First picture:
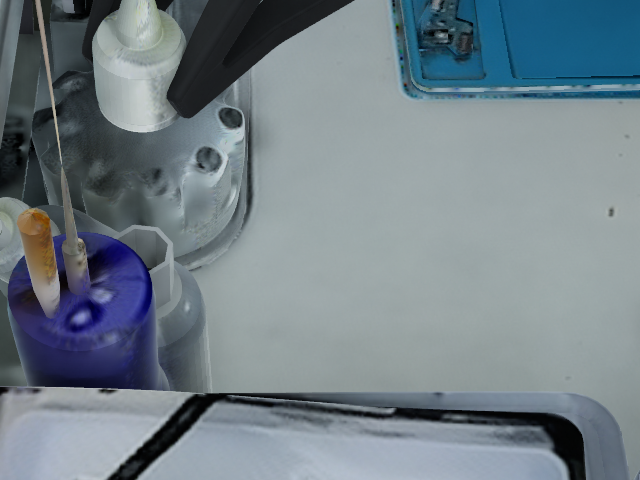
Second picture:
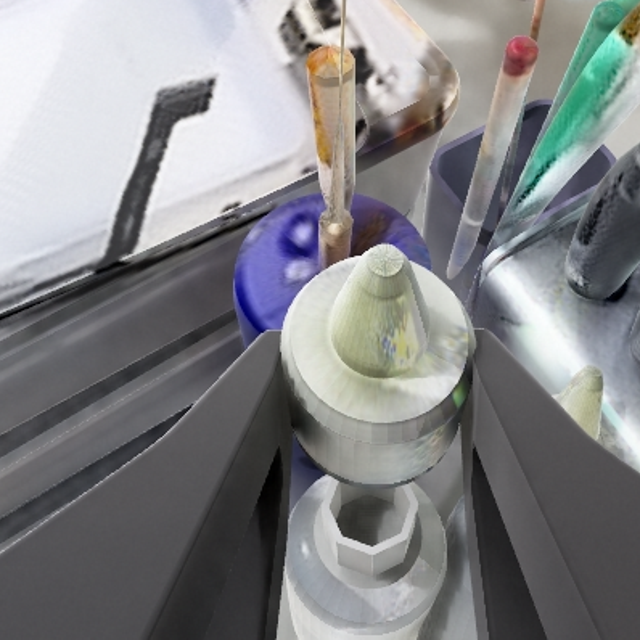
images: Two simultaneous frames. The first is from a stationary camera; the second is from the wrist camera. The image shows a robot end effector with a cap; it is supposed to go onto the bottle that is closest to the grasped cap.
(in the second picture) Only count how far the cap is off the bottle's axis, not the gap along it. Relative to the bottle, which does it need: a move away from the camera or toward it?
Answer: away
